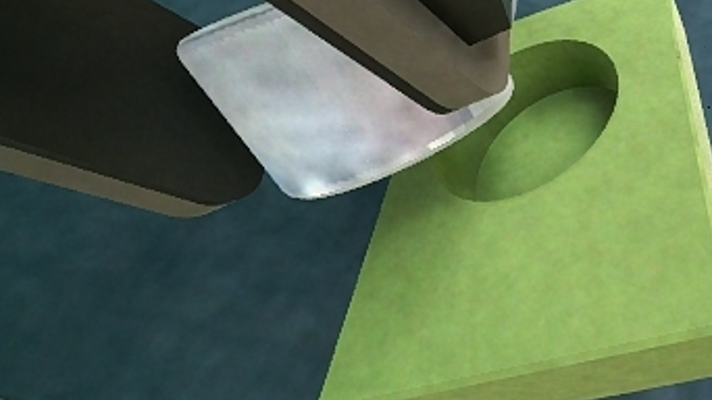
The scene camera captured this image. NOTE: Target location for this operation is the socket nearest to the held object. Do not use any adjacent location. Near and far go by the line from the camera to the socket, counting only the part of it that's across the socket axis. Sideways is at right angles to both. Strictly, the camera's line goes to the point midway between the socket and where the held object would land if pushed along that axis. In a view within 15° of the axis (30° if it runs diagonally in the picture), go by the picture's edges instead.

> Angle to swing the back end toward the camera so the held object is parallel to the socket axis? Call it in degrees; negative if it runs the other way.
20.2

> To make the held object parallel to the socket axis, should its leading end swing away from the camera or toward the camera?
Away

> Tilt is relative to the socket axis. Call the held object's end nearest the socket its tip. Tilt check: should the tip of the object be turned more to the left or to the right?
right

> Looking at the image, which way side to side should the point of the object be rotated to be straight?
Right

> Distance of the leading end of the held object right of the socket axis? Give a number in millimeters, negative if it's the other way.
-14.7
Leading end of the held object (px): x=411, y=135
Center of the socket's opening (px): x=522, y=111
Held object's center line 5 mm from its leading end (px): x=393, y=105
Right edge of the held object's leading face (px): x=513, y=87
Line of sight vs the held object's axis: 77.9°
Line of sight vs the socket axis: 53.1°
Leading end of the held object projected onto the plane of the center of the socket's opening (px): x=449, y=168
